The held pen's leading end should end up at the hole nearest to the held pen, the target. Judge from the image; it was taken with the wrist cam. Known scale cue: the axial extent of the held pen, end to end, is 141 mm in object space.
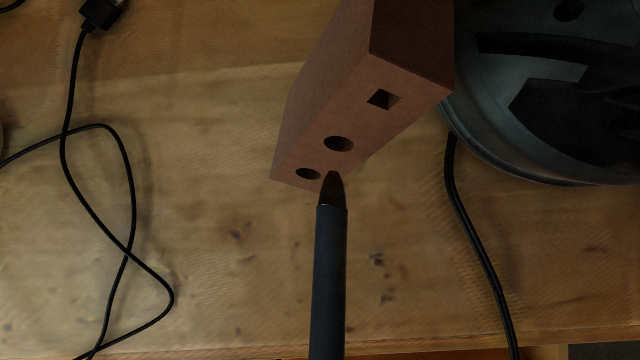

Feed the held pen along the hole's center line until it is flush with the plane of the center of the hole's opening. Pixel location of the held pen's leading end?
[337, 140]
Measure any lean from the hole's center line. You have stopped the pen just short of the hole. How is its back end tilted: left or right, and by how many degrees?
Right, 6°
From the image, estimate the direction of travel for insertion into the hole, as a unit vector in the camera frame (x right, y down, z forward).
[0.14, -0.89, 0.43]
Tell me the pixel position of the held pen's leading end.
[333, 170]
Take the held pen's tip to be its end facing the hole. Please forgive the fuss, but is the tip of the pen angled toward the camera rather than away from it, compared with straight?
Yes
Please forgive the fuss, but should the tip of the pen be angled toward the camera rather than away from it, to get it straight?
No
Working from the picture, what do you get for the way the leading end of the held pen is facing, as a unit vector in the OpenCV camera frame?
[0.05, -0.95, 0.31]
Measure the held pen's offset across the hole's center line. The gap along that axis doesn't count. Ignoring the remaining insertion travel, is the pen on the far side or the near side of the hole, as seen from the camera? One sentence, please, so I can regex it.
It is on the near side.
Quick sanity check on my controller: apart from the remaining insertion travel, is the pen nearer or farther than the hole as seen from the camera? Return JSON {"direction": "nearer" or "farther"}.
{"direction": "nearer"}
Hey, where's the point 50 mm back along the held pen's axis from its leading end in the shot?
[326, 336]
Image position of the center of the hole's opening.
[338, 144]
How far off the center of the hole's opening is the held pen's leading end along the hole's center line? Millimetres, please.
11.9 mm
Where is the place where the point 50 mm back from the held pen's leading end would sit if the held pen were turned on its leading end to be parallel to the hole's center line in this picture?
[309, 335]
